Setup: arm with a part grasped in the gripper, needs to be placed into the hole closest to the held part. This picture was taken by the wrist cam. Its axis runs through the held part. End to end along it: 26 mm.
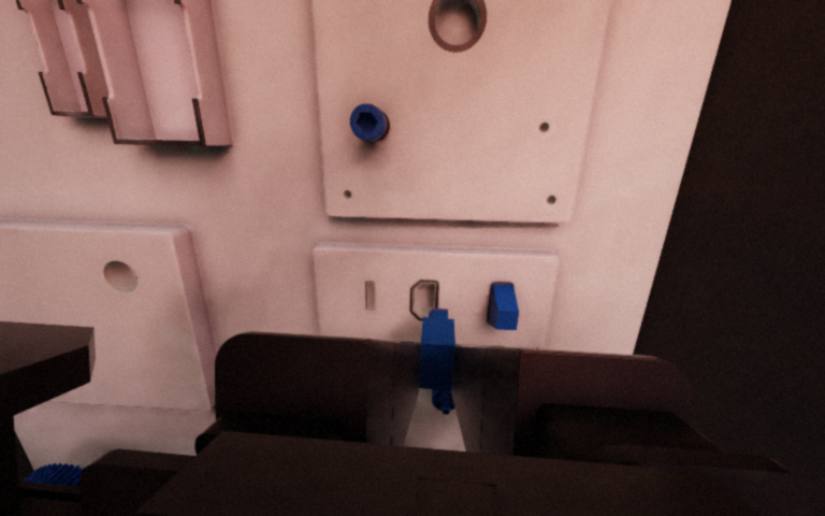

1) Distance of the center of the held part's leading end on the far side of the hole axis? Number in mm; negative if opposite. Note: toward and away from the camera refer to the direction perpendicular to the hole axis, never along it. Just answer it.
0.8

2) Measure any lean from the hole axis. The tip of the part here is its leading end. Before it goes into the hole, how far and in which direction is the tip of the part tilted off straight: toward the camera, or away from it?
5° toward the camera

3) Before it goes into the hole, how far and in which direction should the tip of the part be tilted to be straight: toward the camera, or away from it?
5° away from the camera

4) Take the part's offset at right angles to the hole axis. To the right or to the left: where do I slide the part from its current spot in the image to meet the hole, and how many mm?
To the left, 6.3 mm

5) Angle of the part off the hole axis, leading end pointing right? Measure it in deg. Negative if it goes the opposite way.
2

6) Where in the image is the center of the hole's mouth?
(424, 300)

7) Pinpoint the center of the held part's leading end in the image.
(437, 324)

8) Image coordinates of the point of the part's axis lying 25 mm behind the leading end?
(436, 365)

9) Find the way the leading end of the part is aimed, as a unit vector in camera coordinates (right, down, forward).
[0.08, -0.41, 0.91]

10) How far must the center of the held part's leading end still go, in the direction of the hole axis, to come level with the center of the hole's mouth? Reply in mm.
21.2 mm

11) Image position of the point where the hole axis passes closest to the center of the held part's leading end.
(422, 322)

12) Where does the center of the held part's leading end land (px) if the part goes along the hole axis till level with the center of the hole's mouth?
(436, 302)

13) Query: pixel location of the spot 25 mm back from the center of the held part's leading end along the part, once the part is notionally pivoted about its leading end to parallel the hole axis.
(438, 360)

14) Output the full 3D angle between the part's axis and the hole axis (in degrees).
6°
